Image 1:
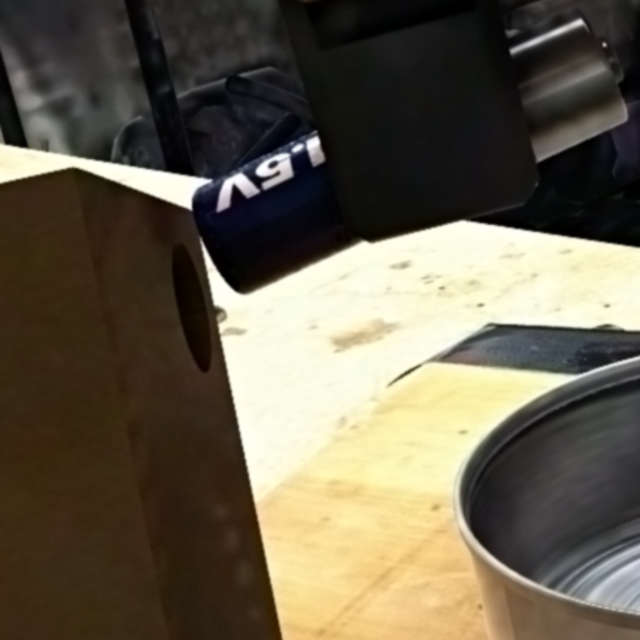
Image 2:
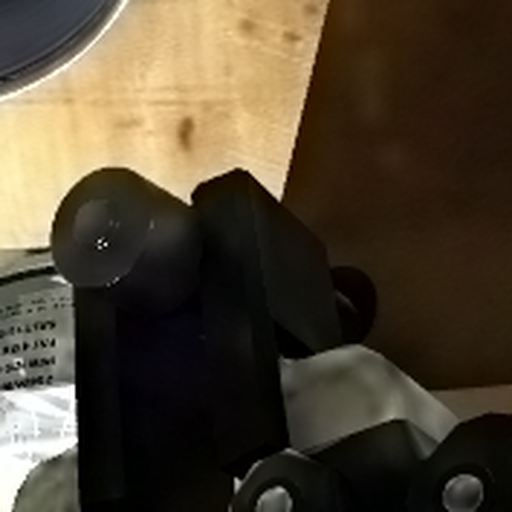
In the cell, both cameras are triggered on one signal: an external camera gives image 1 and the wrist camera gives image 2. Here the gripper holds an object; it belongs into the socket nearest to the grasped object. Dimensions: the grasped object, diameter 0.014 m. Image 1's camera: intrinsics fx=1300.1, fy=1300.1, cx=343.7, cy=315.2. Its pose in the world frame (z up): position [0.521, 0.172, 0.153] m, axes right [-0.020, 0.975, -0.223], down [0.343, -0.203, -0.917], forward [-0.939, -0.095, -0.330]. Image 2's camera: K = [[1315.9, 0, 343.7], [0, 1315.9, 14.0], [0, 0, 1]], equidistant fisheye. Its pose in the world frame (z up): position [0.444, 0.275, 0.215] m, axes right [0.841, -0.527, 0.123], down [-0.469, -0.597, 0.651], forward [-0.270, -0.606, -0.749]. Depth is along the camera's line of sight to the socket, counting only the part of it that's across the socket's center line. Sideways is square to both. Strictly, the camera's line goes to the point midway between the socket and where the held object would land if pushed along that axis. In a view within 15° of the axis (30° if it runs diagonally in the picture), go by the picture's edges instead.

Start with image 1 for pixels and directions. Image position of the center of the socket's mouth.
[192, 306]

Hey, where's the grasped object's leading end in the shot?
[218, 243]

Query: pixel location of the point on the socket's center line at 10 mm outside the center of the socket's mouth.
[272, 289]

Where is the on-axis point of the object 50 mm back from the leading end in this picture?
[612, 58]

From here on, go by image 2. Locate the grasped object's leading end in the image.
[317, 339]

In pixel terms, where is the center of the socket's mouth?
[327, 316]

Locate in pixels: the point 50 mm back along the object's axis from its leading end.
[92, 222]

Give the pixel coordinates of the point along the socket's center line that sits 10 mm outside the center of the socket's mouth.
[288, 284]

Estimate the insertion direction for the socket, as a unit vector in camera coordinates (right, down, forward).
[0.53, 0.60, 0.61]

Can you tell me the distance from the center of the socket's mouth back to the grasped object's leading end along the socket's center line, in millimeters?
5.3 mm

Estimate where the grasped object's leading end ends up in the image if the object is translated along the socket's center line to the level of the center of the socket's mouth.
[338, 356]

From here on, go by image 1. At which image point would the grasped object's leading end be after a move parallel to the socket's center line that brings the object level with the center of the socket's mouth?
[175, 253]

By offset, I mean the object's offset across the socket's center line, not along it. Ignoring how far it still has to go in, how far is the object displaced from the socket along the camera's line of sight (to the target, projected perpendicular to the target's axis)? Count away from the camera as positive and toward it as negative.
-2.8 mm

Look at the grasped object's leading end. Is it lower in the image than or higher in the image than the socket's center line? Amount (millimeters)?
higher, 6.7 mm

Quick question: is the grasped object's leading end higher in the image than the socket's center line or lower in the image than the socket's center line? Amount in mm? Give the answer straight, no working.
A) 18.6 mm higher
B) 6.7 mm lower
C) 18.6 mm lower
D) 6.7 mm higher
D

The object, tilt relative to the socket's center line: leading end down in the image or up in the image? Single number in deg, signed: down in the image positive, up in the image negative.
12.4

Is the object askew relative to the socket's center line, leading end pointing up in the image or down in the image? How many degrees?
down, 12.4°

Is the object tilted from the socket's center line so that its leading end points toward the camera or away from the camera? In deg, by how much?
away, 5.5°

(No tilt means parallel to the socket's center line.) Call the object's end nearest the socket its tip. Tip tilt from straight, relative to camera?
5.5° away from the camera.
